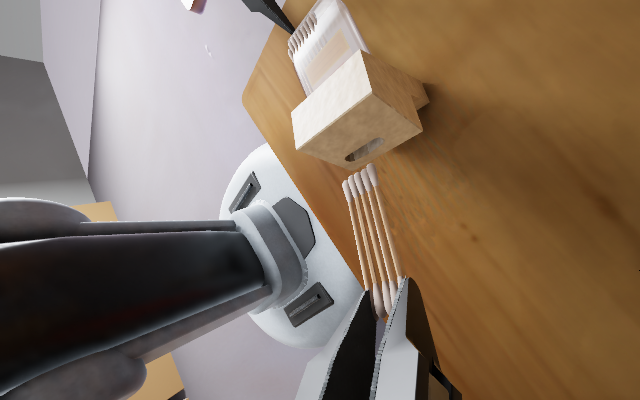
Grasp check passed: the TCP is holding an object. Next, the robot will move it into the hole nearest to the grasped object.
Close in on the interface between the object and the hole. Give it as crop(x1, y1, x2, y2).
crop(220, 70, 470, 320)
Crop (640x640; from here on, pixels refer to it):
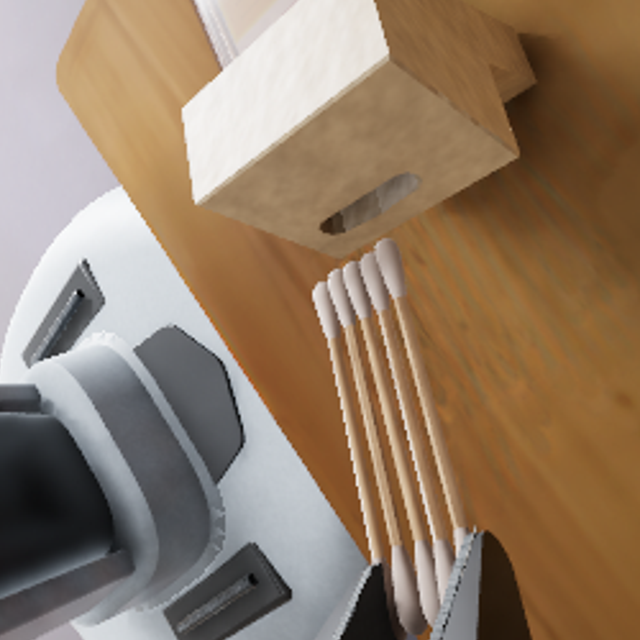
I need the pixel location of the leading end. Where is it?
(353, 260)
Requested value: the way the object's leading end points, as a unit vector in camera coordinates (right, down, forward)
[-0.12, -0.87, 0.48]
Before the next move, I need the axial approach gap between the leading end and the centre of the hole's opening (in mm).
12.6
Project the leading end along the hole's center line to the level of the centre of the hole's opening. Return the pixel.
(341, 207)
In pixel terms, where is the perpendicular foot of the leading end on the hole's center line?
(383, 259)
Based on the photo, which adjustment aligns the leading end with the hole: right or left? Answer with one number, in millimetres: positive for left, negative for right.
-5.8
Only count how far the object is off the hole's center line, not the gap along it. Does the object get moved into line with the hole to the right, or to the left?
right
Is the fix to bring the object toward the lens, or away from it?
Away from the lens, 2.8 mm.
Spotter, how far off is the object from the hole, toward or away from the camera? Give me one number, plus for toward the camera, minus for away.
+2.8 mm
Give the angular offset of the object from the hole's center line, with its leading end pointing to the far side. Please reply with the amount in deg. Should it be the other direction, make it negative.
+7
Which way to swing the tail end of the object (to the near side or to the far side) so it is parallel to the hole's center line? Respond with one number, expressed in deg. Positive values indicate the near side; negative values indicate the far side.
-7
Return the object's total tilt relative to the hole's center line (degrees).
7
